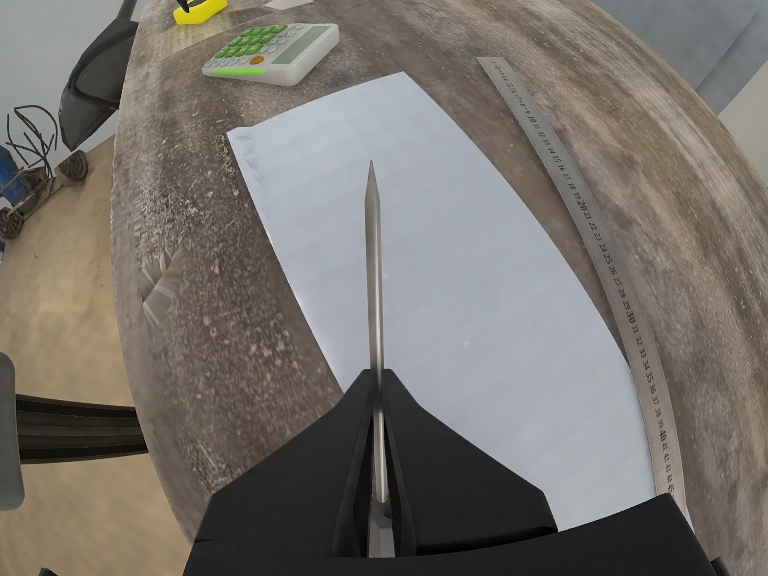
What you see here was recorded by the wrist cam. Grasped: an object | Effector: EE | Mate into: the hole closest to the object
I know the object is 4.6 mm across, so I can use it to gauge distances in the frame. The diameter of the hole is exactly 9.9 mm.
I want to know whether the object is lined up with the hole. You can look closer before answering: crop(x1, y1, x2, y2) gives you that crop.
crop(330, 450, 430, 550)
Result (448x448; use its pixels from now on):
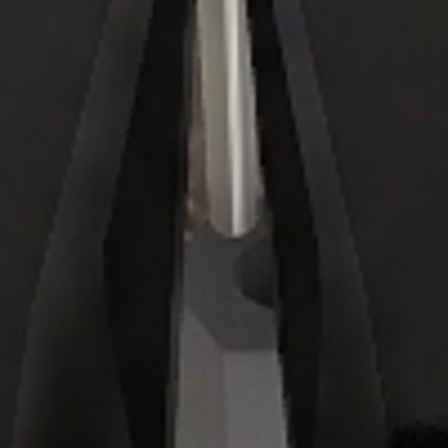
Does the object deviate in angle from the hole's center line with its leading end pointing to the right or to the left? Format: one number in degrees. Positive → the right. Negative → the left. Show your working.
Leading end at [233, 223]
20 mm back along its center line: [228, 88]
If it were straight, that would be at [231, 87]
The difference has a component of 2.9 px to the left
At about 11.32 px/mm, that's 2.9 / 11.32 = 0.3 mm
Its rear end leans asin(0.3 / 20) = 1° that way, so its leading end points to the right
Final answer: 1
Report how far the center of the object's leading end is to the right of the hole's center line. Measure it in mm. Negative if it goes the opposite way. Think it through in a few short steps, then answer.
Leading end at [233, 223], hole at [283, 271]
Gap along the axis ≈ 4.7 mm
Pushed straight in, it lands at [234, 251]
Its miss has a component of 49.6 px to the left
Scale that way ≈ 10.28 px/mm
Offset = 49.6 / 10.28 = 4.8 mm
Final answer: -4.8
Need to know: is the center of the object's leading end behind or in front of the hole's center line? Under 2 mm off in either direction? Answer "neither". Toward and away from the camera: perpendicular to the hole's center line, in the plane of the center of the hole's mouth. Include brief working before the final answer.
Leading end at [233, 223], hole at [283, 271]
Gap along the axis ≈ 4.7 mm
Pushed straight in, it lands at [234, 251]
Its miss has a component of 19.7 px away from the viewer
Scale that way ≈ 7.59 px/mm
Offset = 19.7 / 7.59 = 2.6 mm
Final answer: behind
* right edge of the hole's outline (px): [335, 270]
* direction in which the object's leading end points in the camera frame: [0.02, 0.97, 0.26]
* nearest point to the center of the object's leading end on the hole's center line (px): [284, 243]
